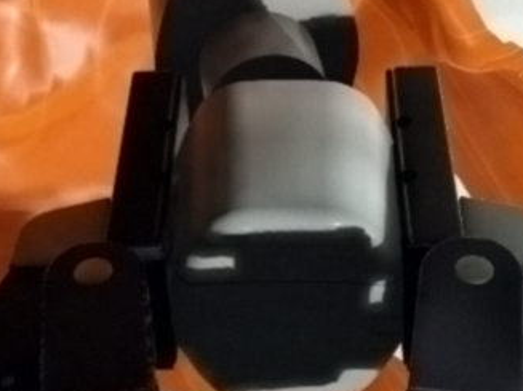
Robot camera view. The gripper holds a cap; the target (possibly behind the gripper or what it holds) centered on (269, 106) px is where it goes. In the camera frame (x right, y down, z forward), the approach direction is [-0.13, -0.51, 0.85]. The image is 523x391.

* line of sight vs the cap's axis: 54.6 deg
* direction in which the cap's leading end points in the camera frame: [0.02, -0.71, 0.70]
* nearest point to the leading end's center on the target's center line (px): [285, 170]

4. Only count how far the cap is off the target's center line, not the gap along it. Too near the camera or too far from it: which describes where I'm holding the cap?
Too far from it.

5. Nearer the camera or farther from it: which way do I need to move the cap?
Nearer the camera.
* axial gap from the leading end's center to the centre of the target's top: 15 mm
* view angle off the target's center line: 37.9 deg
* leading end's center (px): [287, 185]
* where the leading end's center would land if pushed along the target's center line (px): [271, 120]

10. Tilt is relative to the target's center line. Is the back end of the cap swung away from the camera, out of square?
Yes

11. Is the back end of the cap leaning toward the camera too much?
No
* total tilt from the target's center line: 16.8 deg
